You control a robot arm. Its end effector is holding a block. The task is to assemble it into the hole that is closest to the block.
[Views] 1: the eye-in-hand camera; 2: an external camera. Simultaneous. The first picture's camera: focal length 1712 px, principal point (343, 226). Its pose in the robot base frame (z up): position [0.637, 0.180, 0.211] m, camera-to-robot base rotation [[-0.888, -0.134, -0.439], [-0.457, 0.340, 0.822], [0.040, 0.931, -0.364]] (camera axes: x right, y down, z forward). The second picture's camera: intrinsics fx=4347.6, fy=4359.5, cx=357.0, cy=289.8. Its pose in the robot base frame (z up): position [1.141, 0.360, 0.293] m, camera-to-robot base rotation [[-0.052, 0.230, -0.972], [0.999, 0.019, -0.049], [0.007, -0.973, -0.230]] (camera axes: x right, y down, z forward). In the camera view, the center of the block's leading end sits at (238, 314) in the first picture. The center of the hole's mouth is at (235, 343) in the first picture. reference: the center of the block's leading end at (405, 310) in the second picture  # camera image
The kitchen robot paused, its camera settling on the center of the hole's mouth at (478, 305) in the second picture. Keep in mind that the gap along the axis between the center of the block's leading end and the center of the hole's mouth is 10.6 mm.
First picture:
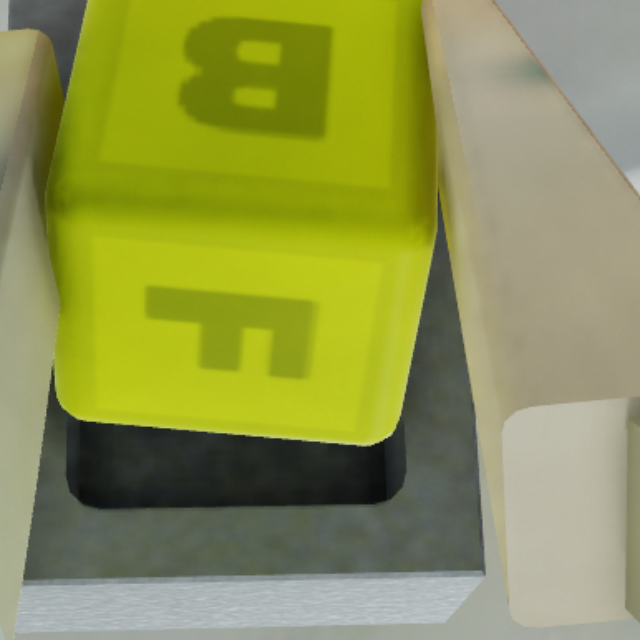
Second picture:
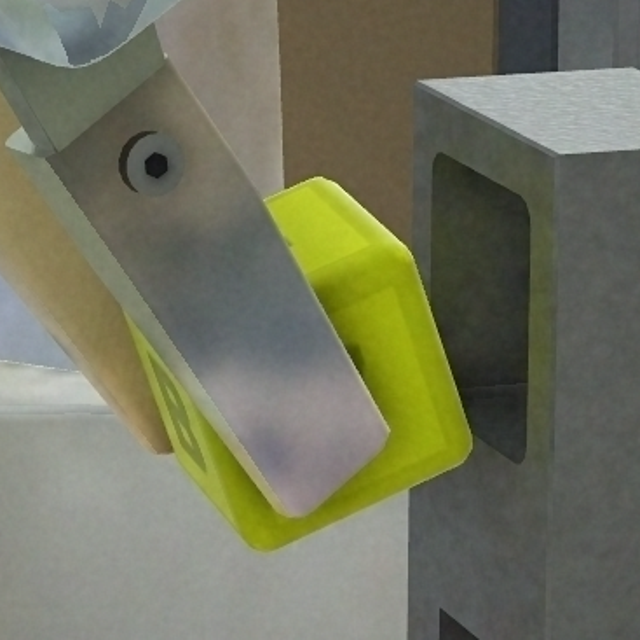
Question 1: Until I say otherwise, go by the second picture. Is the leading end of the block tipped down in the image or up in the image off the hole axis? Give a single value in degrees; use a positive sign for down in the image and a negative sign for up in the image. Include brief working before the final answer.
Leading end at (405, 310)
30 mm back along its center line: (207, 400)
If it were straight, that would be at (195, 326)
The difference has a component of 74.6 px down in the image
At about 7.47 px/mm, that's 74.6 / 7.47 = 10.0 mm
Its tail end leans asin(10.0 / 30) = 19° that way, so its leading end points up in the image
Answer: -19
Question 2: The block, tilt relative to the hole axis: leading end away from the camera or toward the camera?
Toward
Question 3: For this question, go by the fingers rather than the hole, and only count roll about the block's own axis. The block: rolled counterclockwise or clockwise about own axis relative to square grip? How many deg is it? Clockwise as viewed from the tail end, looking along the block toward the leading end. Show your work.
Across its leading end, its midline runs from (370, 205) to (439, 412)
Square in the fingers, that would run from (366, 202) to (444, 416)
So it's rolled about 6° clockwise
Answer: Clockwise, 6°
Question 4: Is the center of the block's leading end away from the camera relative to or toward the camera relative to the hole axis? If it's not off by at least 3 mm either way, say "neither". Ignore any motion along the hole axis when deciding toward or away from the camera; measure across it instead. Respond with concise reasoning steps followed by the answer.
The second picture: leading end at (405, 310), hole at (478, 305)
The first picture: leading end at (238, 314), hole at (235, 343)
Let g be the gap along the axis, d the offset away from the second picture's camera, and s the offset downward in the second picture
s ≈ -0.1 mm
In the second picture it looks 9.9 mm out along the axis: 0.93 g + 0.36 d = 9.9
In the first picture it looks 0.1 mm across the axis (right is positive): 0.95 d - 0.33 s = 0.1
Solving: g = 10.6 mm, d = 0.1 mm
Answer: neither
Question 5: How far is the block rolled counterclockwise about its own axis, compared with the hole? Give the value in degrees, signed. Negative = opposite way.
-6
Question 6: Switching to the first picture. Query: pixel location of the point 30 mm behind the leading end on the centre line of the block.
(253, 110)
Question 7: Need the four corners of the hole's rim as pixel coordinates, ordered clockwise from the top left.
(72, 191), (392, 190), (408, 503), (64, 509)
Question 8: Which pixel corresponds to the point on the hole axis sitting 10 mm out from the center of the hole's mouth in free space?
(237, 314)
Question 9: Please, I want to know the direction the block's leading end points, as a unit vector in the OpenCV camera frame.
[-0.09, 0.67, 0.74]
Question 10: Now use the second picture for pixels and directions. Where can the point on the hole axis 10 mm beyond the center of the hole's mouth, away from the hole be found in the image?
(409, 311)
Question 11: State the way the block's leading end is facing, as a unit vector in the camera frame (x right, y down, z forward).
[0.89, -0.40, 0.20]
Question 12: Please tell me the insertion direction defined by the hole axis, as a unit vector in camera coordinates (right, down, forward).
[0.94, -0.07, 0.33]
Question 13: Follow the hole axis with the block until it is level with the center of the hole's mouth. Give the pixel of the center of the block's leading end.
(478, 304)
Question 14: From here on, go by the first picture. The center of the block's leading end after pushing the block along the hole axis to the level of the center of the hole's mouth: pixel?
(236, 344)
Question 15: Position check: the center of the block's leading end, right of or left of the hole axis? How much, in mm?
Right, 0.1 mm
